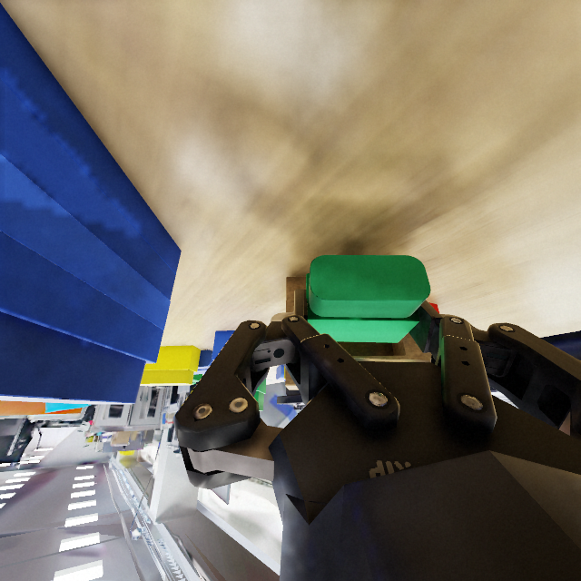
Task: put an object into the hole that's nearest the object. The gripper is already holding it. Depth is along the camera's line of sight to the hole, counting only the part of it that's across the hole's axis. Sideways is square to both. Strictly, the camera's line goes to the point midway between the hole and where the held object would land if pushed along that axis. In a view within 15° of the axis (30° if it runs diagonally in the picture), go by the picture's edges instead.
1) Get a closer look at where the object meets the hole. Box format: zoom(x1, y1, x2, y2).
zoom(250, 260, 420, 430)
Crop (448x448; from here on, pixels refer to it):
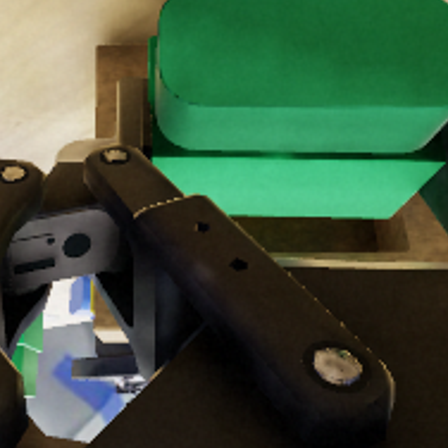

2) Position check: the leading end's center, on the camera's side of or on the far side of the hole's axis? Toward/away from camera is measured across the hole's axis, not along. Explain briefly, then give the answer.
Leading end at (262, 160), hole at (277, 192)
Gap along the axis ≈ 6.0 mm
Pushed straight in, it lands at (259, 167)
Its miss has a component of 13.9 px away from the camera
Scale that way ≈ 3.36 px/mm
Offset = 13.9 / 3.36 = 4.1 mm
Answer: far side

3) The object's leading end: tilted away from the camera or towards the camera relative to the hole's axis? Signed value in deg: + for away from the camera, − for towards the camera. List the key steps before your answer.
Leading end at (262, 160)
50 mm back along its center line: (302, 66)
If it were straight, that would be at (299, 79)
The difference has a component of 13.3 px away from the camera
At about 4.27 px/mm, that's 13.3 / 4.27 = 3.1 mm
Its back end leans asin(3.1 / 50) = 4° that way, so its leading end points towards the camera
Answer: -4

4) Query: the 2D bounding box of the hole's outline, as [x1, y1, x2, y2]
[157, 134, 410, 254]

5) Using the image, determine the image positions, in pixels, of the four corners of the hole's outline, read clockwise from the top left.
(157, 139), (386, 134), (410, 251), (161, 254)

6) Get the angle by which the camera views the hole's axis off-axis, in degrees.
20°

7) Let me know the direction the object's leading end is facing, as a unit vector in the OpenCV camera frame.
[0.04, 0.50, 0.87]

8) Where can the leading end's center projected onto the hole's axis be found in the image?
(281, 186)
